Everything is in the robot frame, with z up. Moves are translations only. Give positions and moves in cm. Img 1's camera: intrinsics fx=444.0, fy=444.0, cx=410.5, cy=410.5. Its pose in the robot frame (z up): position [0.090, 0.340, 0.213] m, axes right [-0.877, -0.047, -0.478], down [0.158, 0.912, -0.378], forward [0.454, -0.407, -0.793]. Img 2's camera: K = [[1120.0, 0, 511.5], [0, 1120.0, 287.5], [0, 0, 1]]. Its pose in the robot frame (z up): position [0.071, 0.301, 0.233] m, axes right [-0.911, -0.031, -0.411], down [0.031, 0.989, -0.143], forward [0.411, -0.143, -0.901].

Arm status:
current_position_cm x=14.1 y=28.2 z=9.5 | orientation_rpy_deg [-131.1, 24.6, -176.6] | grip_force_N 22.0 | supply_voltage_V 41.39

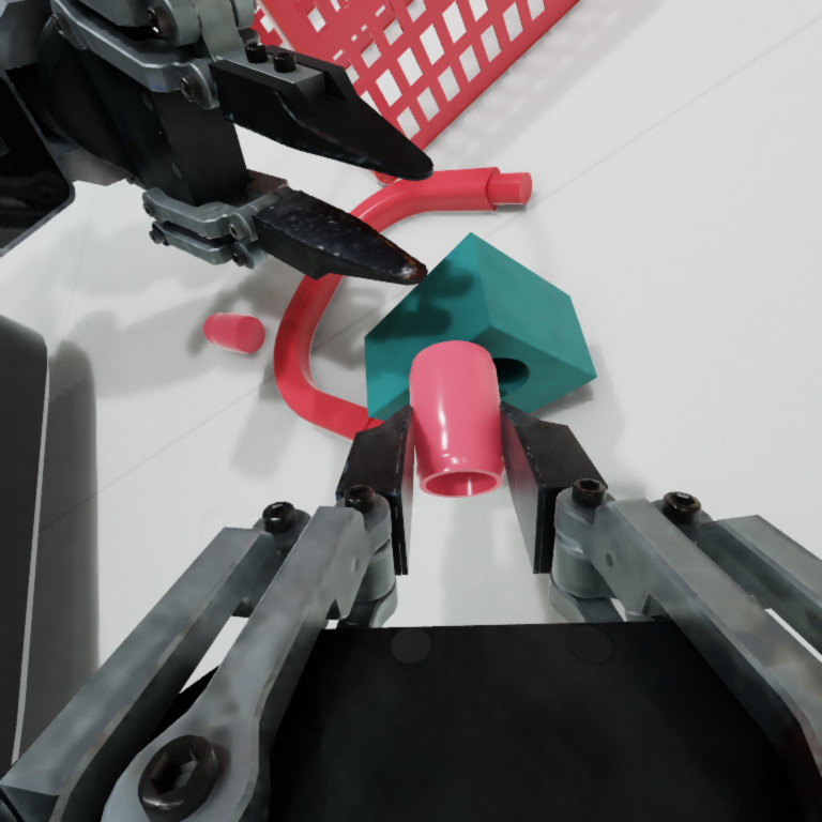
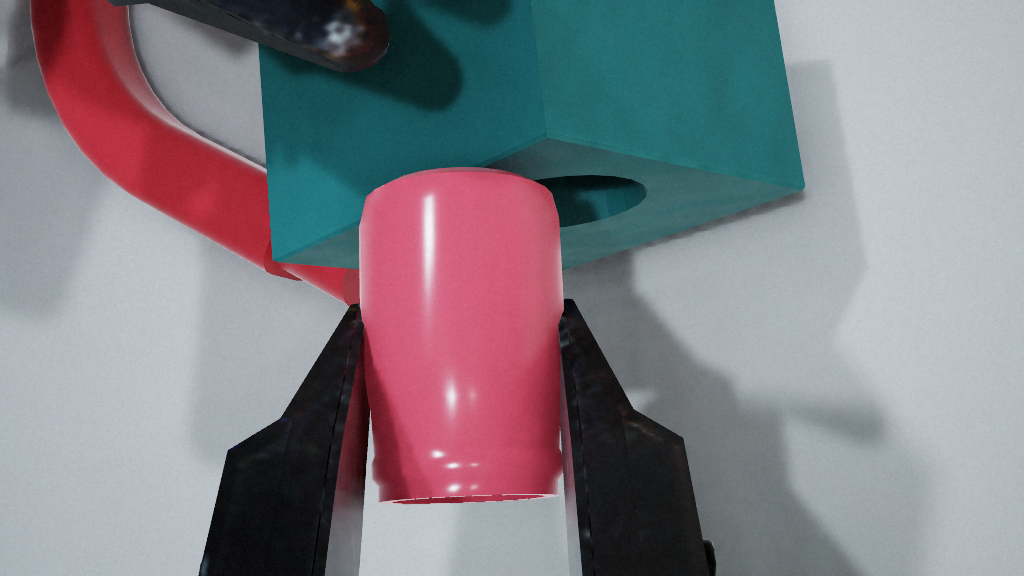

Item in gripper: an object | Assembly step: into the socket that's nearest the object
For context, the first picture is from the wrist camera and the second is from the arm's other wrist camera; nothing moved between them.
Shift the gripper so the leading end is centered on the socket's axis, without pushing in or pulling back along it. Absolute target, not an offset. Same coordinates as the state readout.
x=13.5 y=28.1 z=7.3
